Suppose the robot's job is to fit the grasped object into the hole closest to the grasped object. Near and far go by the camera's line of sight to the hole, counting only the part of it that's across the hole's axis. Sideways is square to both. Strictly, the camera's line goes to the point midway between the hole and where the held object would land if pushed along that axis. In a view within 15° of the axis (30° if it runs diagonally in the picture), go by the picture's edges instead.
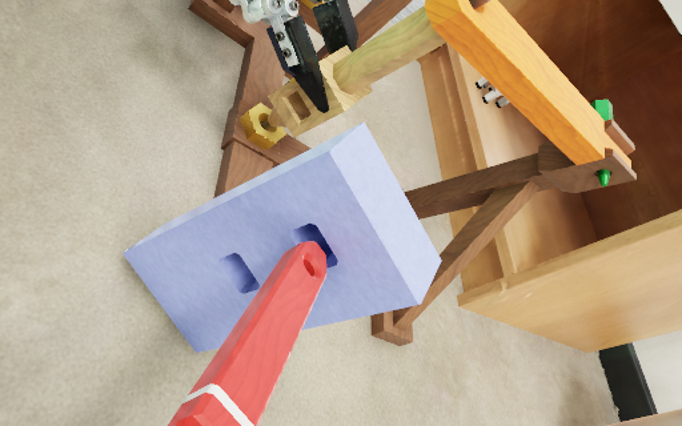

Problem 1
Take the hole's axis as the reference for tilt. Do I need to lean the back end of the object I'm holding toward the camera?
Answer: No.

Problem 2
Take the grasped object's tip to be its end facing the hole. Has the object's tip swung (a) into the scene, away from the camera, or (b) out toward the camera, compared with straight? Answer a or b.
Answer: a

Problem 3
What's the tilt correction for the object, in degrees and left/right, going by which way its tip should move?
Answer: 6° right

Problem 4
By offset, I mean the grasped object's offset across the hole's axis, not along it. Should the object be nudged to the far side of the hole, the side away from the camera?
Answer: No

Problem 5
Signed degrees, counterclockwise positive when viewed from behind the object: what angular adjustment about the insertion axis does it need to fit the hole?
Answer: -6

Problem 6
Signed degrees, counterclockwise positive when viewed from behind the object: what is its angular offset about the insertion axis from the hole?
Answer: +6
